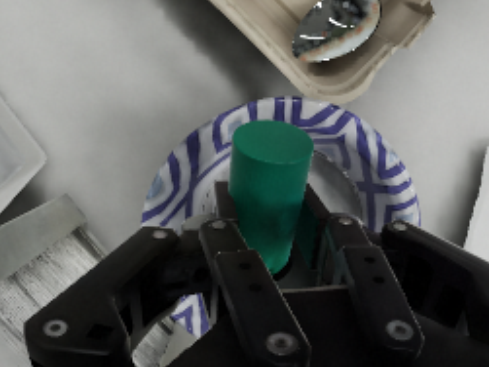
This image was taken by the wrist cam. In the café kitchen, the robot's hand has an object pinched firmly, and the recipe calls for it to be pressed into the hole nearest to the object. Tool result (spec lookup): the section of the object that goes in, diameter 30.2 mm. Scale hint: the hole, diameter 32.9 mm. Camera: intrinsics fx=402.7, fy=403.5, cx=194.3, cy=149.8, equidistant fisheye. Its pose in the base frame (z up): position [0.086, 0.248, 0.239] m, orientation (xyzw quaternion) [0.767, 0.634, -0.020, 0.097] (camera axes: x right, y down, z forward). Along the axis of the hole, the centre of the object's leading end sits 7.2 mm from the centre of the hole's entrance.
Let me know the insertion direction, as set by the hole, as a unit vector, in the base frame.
[0.95, 0.00, -0.30]
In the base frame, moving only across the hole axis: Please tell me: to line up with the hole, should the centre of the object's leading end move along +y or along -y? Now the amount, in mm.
0.1 mm -y
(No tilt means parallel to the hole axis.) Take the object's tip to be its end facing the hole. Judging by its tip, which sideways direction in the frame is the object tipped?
Left
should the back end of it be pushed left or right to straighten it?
left
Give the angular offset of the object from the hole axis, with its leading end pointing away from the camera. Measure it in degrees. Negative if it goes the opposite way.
10.4
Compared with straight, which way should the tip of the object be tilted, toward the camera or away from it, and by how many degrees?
Toward the camera, 10.4°
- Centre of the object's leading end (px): x=255, y=251
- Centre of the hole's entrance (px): x=257, y=263
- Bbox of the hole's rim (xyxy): [222, 241, 293, 288]
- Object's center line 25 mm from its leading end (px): x=263, y=210
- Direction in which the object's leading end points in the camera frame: [-0.03, 0.84, 0.55]
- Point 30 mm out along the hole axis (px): x=247, y=209
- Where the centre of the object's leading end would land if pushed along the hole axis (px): x=258, y=263
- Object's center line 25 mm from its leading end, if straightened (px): x=246, y=205
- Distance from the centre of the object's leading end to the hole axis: 0.4 mm
